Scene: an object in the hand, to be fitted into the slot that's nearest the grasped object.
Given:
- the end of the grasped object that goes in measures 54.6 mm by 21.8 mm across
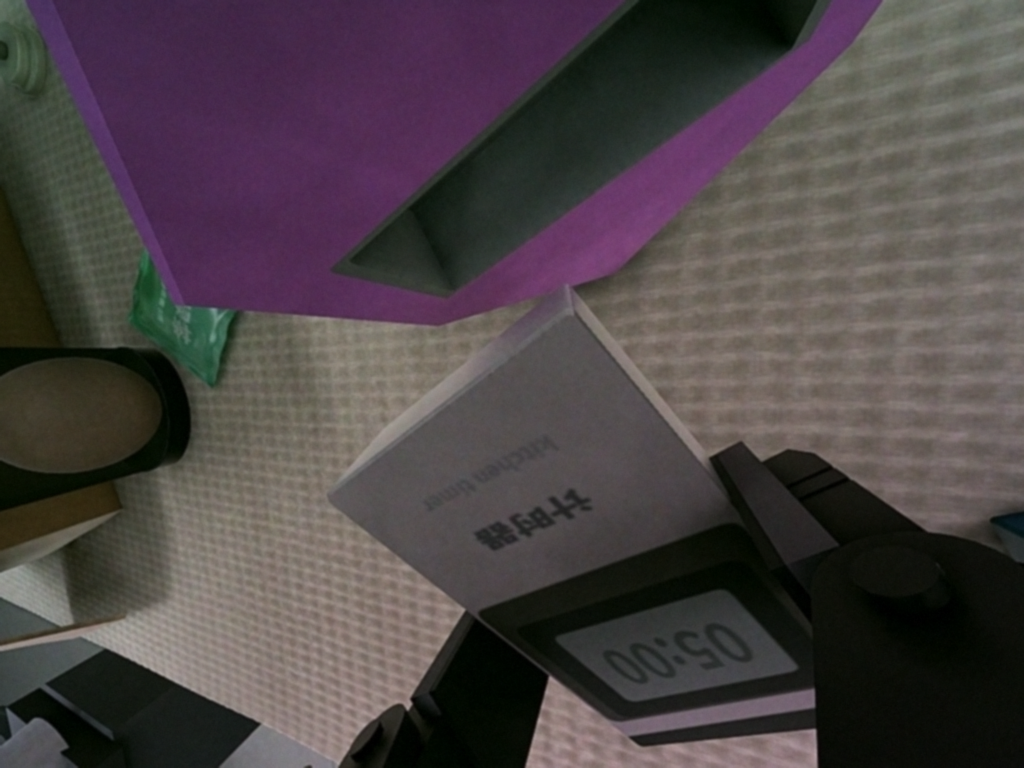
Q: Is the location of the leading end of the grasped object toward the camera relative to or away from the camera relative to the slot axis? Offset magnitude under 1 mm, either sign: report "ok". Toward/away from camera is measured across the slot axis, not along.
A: away
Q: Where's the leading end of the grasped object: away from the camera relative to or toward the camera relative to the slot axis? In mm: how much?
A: away, 15 mm
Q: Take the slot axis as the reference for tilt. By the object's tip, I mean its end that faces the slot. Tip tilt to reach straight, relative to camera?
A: 19° away from the camera.
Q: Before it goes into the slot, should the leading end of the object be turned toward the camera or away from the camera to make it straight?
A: away
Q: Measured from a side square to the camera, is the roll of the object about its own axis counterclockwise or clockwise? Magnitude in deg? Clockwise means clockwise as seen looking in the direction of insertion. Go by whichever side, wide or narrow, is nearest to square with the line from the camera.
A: counterclockwise, 31 deg
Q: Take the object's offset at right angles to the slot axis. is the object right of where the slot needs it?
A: no
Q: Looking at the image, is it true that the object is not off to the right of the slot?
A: Yes
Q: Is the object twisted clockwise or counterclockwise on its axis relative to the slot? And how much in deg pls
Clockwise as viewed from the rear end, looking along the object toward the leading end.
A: clockwise, 1 deg
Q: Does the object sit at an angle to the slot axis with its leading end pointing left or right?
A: left
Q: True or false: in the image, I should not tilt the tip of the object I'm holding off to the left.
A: True
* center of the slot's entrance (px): [576, 151]
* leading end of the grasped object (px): [444, 388]
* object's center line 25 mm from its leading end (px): [532, 481]
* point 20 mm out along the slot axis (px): [652, 289]
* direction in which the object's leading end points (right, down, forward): [-0.64, -0.73, -0.24]
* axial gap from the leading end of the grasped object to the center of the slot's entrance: 17 mm
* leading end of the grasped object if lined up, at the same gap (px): [639, 266]
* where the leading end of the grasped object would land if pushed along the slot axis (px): [403, 306]
